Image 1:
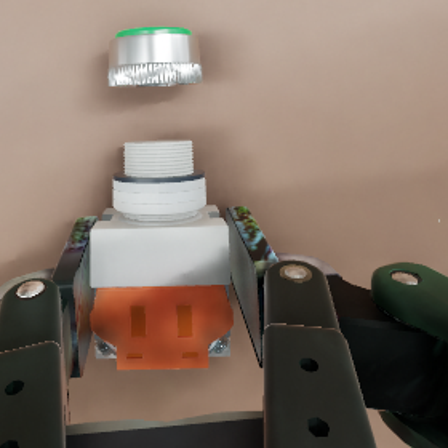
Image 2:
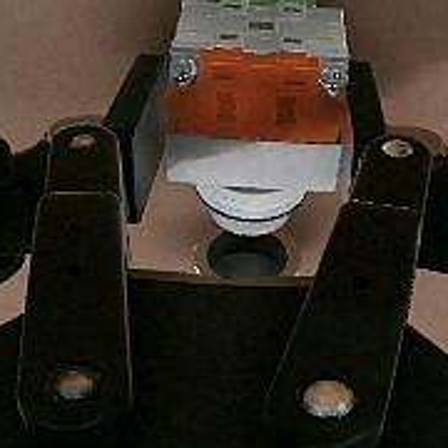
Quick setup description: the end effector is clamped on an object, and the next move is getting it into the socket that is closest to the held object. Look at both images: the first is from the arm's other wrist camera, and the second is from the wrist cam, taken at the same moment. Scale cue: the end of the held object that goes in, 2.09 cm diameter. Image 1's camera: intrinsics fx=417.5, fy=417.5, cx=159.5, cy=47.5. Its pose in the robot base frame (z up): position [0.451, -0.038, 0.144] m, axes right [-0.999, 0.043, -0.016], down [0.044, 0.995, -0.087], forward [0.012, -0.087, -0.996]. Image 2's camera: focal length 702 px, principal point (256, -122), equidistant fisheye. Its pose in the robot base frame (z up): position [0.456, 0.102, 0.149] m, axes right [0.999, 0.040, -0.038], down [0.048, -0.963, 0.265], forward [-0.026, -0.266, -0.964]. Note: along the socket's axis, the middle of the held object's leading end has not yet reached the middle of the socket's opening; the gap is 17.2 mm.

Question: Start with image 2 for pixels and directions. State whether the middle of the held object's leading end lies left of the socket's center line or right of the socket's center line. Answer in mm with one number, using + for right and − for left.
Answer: 0.0
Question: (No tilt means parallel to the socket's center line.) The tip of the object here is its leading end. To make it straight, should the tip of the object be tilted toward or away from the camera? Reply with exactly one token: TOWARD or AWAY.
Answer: TOWARD
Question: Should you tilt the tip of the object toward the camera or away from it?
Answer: toward
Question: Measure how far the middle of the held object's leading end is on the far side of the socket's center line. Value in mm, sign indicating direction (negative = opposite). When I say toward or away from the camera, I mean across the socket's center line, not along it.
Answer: 1.8
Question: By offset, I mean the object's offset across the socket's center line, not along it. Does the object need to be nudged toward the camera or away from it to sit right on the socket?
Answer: Toward it
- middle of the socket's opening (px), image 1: (155, 85)
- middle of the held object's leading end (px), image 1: (158, 141)
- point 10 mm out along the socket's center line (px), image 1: (156, 118)
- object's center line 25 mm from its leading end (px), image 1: (160, 228)
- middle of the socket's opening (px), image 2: (247, 255)
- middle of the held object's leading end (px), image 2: (249, 205)
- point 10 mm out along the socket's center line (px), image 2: (248, 229)
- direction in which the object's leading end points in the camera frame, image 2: [-0.05, 0.93, 0.36]
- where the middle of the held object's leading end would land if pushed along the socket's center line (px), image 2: (247, 250)
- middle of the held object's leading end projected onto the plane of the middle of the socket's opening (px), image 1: (155, 85)
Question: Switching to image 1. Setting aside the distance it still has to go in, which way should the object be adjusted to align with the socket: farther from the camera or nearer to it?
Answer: Nearer
